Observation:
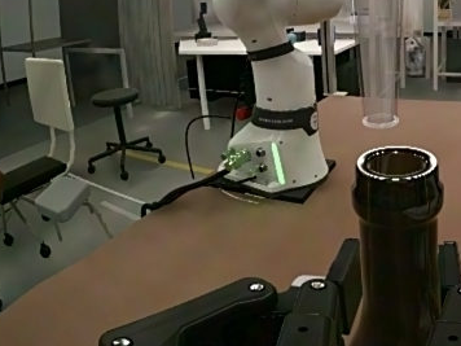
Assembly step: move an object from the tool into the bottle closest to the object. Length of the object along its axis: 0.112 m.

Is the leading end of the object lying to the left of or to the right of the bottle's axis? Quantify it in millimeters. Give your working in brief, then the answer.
Bottom at [380, 123], bottle at [396, 161]
Gap along the axis ≈ 14.3 mm
Pushed straight in, it lands at [382, 162]
Its miss has a component of 14.4 px left
Scale that way ≈ 2.91 px/mm
Offset = 14.4 / 2.91 = 4.9 mm
=> 4.9 mm left

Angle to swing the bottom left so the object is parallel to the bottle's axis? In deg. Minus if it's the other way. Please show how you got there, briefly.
Bottom at [380, 123]
30 mm back along its center line: [377, 33]
If it were straight, that would be at [378, 32]
The difference has a component of 0.7 px left
At about 3.14 px/mm, that's 0.7 / 3.14 = 0.2 mm
Its rear end leans asin(0.2 / 30) = 0° that way
=> 0
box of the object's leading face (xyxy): [362, 117, 399, 129]
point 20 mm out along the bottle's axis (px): [395, 106]
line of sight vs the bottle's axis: 66°
